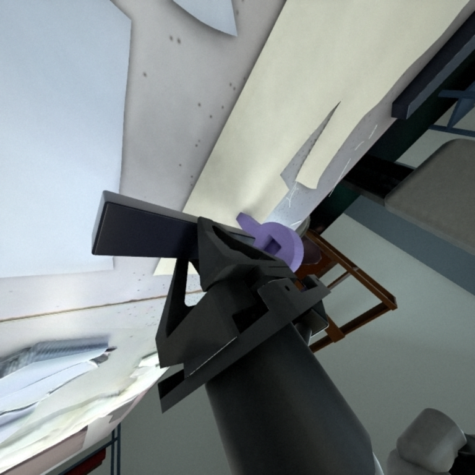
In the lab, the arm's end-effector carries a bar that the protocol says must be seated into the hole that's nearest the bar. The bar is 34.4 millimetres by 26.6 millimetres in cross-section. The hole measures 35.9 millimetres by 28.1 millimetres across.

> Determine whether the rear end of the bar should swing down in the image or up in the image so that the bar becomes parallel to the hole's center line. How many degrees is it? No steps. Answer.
0°
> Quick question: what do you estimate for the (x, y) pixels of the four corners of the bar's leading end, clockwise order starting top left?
(242, 229), (256, 238), (244, 261), (232, 250)
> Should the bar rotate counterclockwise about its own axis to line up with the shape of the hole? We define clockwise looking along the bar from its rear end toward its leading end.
no
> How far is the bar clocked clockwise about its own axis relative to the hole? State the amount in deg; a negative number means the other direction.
-13
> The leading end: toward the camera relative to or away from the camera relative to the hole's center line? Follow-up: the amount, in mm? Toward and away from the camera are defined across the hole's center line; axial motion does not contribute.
16 mm away
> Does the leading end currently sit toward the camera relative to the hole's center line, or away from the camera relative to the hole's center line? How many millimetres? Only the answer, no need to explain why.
16 mm away
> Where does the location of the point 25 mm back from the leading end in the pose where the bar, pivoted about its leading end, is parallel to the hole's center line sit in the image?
(230, 242)
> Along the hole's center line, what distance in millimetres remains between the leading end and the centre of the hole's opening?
Can't tell exactly at this size: about 26 to 48 mm. A closer look would help.
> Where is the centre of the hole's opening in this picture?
(267, 249)
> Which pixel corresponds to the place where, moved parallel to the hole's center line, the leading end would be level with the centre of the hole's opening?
(258, 247)
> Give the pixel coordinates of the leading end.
(243, 245)
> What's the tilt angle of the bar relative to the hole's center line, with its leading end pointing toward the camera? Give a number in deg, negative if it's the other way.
-3
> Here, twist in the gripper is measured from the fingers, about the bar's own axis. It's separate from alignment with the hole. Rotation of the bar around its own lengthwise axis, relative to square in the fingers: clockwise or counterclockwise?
counterclockwise
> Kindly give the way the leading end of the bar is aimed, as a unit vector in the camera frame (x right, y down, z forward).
[0.65, 0.14, 0.74]
